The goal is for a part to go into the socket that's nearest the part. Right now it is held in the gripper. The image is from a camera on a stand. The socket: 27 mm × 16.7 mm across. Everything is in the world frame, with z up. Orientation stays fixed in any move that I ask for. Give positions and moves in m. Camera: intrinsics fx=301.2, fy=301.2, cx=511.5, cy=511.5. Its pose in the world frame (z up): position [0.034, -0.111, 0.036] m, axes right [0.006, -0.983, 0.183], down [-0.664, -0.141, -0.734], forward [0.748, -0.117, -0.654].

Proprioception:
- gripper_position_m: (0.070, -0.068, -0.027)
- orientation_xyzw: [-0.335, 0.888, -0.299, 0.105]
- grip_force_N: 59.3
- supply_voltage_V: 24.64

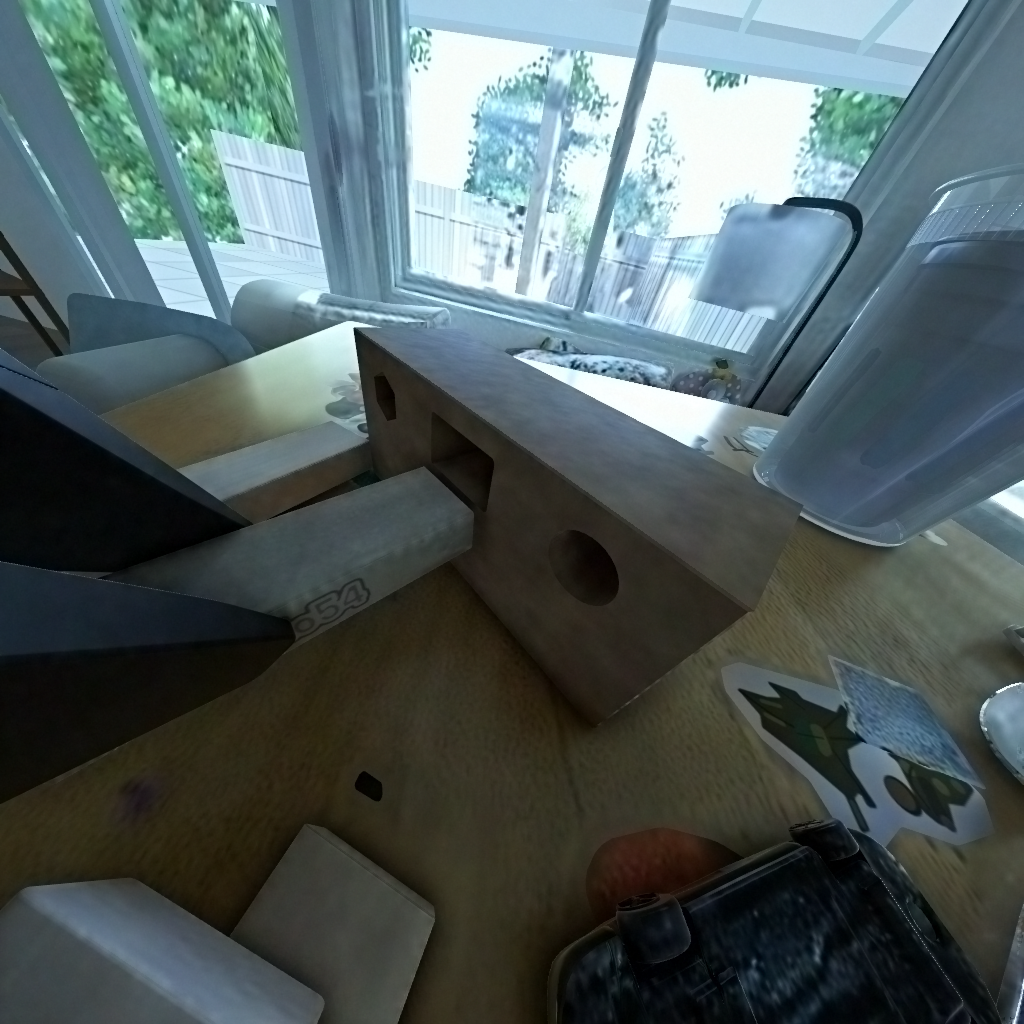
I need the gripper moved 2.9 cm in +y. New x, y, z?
(0.070, -0.039, -0.027)
